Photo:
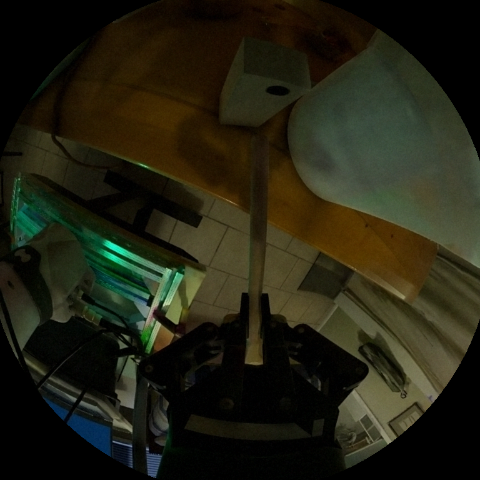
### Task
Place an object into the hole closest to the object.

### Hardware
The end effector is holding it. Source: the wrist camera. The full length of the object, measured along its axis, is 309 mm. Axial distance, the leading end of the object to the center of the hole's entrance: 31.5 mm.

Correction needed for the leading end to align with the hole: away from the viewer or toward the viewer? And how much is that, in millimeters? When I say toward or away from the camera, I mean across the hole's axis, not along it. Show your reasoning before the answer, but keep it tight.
Leading end at [260, 135], hole at [277, 91]
Gap along the axis ≈ 31.5 mm
Pushed straight in, it lands at [260, 96]
Its miss has a component of 5.8 px away from the viewer
Scale that way ≈ 0.64 px/mm
Offset = 5.8 / 0.64 = 9.1 mm
So: toward, 9.1 mm

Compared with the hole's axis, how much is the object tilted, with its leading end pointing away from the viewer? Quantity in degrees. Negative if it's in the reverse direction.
0

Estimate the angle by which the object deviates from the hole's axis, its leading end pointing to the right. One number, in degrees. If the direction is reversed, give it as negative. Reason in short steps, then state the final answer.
Leading end at [260, 135]
50 mm back along its center line: [259, 205]
If it were straight, that would be at [258, 205]
The difference has a component of 1.2 px to the right
At about 1.43 px/mm, that's 1.2 / 1.43 = 0.8 mm
Its rear end leans asin(0.8 / 50) = 1° that way, so its leading end points to the left
So: -1

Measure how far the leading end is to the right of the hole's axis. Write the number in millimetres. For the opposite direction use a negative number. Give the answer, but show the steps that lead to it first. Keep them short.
Leading end at [260, 135], hole at [277, 91]
Gap along the axis ≈ 31.5 mm
Pushed straight in, it lands at [260, 96]
Its miss has a component of 17.8 px to the left
Scale that way ≈ 1.47 px/mm
Offset = 17.8 / 1.47 = 12.1 mm
So: -12.1
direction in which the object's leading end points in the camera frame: [0.00, -0.95, -0.32]
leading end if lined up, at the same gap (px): [278, 132]
